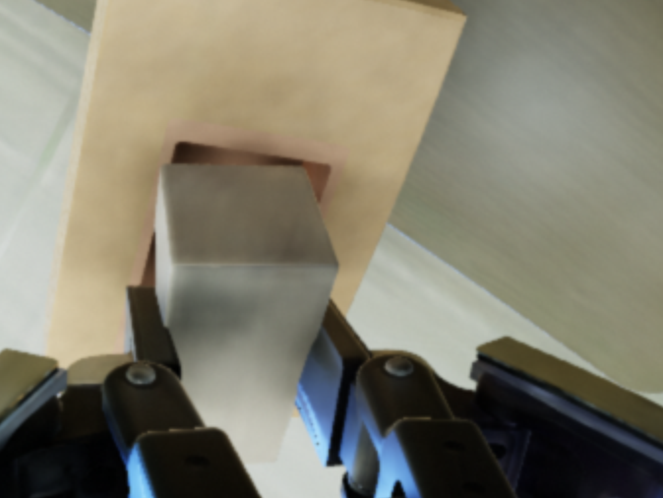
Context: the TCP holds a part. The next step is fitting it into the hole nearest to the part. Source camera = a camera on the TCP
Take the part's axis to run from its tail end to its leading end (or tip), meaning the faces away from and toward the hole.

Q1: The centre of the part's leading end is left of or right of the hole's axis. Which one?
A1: Left
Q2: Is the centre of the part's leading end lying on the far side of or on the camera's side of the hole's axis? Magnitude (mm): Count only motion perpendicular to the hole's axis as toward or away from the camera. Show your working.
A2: Leading end at [214, 277], hole at [218, 276]
Gap along the axis ≈ 6.2 mm
Pushed straight in, it lands at [211, 260]
Its miss has a component of 17.6 px towards the camera
Scale that way ≈ 3.44 px/mm
Offset = 17.6 / 3.44 = 5.1 mm
So: 5.1 mm to the camera's side
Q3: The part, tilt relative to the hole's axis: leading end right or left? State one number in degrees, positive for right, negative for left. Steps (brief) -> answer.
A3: Leading end at [214, 277]
20 mm back along its center line: [227, 346]
If it were straight, that would be at [225, 340]
The difference has a component of 0.3 px right
At about 5.01 px/mm, that's 0.3 / 5.01 = 0.1 mm
Its tail end leans asin(0.1 / 20) = 0° that way
So: 0
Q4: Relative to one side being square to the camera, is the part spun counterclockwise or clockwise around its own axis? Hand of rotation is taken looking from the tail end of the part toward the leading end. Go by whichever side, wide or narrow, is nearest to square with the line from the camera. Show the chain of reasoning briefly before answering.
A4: Across its leading end, its midline runs from [148, 277] to [279, 277]
Square to the camera, that would run from [149, 289] to [280, 265]
So it's rolled about 15° clockwise
So: Clockwise
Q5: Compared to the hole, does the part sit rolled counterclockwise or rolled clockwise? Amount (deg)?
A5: 8 degrees counterclockwise
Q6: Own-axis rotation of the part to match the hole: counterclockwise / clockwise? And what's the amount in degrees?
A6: 8 degrees clockwise
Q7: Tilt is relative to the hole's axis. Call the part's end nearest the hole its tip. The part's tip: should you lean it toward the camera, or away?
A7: away
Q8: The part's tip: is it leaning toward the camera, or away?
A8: toward
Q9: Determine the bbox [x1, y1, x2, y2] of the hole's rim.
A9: [118, 140, 333, 383]
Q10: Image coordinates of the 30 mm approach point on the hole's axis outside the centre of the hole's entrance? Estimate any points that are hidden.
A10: [234, 370]
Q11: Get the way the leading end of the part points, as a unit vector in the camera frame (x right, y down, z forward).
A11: [-0.05, -0.62, 0.78]
